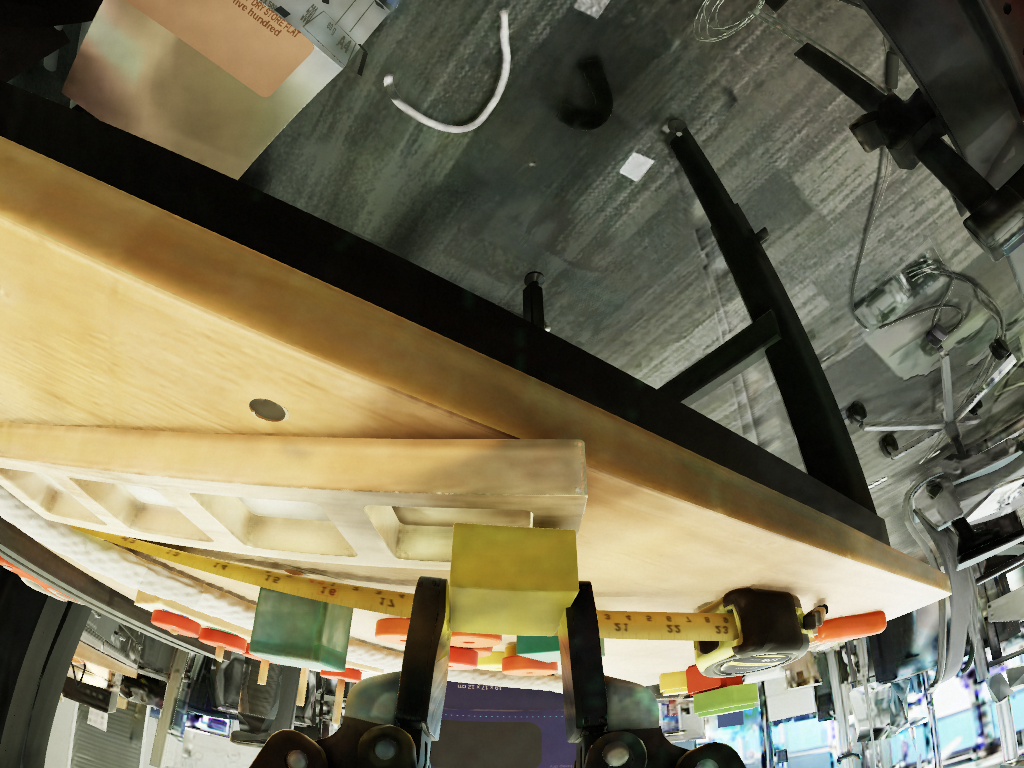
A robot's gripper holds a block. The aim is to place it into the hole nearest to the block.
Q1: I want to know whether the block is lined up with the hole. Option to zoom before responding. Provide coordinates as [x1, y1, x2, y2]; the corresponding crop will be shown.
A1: [280, 198, 850, 768]
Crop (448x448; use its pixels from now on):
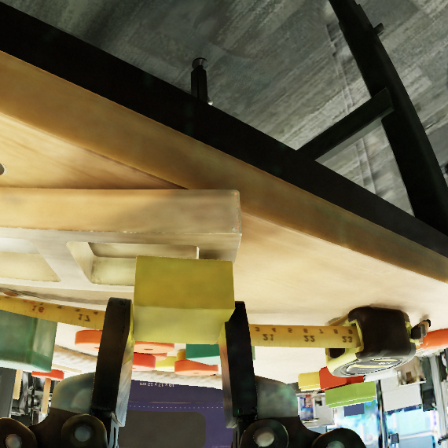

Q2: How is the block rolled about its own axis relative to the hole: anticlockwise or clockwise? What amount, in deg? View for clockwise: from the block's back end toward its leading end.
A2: Clockwise, 7°

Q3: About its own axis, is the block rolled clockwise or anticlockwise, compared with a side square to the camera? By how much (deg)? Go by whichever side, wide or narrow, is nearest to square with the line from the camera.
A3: Clockwise, 5°

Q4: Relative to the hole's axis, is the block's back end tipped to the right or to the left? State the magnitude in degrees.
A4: 0°

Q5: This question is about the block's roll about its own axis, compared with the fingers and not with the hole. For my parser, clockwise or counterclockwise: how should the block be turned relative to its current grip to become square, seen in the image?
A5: counterclockwise

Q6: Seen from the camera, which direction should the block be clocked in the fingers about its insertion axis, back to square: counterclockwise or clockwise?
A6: counterclockwise

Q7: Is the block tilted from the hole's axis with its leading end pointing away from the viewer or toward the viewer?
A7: Away

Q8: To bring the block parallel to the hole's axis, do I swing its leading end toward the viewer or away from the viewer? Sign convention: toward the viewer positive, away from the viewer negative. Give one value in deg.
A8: +7
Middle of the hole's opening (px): (137, 267)
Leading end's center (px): (179, 281)
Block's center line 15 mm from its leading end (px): (179, 325)
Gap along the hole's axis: 4.6 mm
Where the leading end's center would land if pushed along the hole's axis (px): (179, 268)
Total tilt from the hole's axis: 7°
